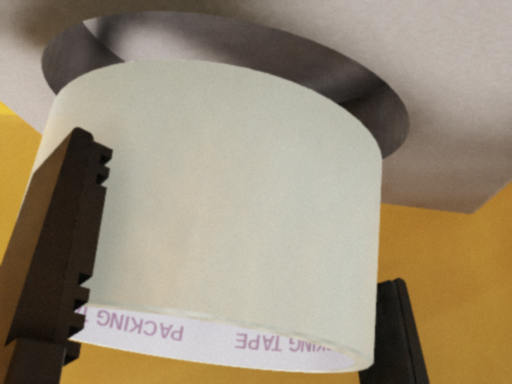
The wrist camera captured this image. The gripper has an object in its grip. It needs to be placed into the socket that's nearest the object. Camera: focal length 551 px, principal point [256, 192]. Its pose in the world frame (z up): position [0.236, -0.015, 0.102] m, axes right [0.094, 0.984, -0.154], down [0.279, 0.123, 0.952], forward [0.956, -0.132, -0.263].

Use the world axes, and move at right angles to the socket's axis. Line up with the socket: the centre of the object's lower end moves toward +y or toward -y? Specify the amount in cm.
0.2 cm +y

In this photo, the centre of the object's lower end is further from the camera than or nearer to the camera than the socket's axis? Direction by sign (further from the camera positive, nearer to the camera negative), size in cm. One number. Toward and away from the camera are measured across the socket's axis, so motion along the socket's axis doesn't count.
+0.8

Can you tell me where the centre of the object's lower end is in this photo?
[217, 156]

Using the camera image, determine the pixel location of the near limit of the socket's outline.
[244, 20]

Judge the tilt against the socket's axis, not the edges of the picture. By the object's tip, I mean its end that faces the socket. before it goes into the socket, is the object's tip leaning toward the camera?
no

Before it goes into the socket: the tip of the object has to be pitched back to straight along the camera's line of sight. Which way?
Toward the lens

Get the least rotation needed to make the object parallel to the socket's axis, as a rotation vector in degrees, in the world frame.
[2, 7, 0]

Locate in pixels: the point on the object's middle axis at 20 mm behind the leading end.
[205, 228]

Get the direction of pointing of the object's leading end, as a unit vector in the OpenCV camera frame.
[0.13, -0.92, 0.38]

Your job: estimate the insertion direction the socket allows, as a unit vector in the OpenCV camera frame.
[0.15, -0.95, 0.26]

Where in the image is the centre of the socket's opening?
[226, 117]

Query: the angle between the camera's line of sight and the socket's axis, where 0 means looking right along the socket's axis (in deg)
67.7

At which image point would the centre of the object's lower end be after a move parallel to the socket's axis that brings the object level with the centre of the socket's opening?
[222, 128]

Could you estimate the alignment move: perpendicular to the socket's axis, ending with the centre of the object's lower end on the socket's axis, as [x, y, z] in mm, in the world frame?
[-7.8, 2.1, 0.0]

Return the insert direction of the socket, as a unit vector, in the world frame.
[0.00, 0.00, -1.00]

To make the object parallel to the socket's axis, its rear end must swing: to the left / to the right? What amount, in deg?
0.7° left

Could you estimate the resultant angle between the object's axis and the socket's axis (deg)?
7.3
